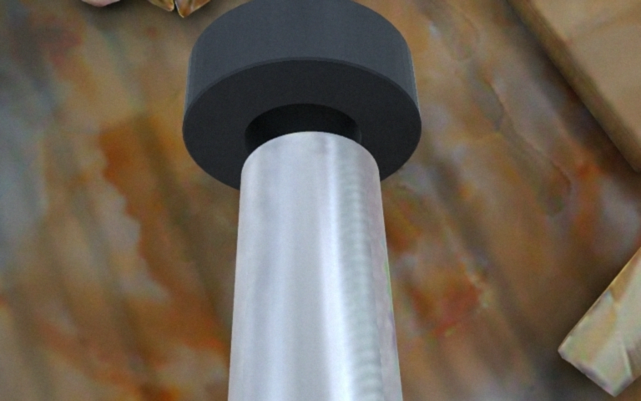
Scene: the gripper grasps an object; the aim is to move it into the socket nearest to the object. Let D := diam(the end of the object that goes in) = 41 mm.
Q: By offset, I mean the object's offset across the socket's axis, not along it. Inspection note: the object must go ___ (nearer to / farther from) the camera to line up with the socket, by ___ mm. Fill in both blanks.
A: Farther from, 27.8 mm
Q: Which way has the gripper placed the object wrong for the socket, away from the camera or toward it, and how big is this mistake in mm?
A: Toward the camera, 27.8 mm.
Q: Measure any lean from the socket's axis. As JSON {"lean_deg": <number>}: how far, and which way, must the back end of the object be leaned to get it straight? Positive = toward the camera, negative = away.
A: {"lean_deg": -6}
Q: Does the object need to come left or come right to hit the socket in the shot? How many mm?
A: Left, 2.2 mm
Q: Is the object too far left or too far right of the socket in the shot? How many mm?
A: Right, 2.2 mm
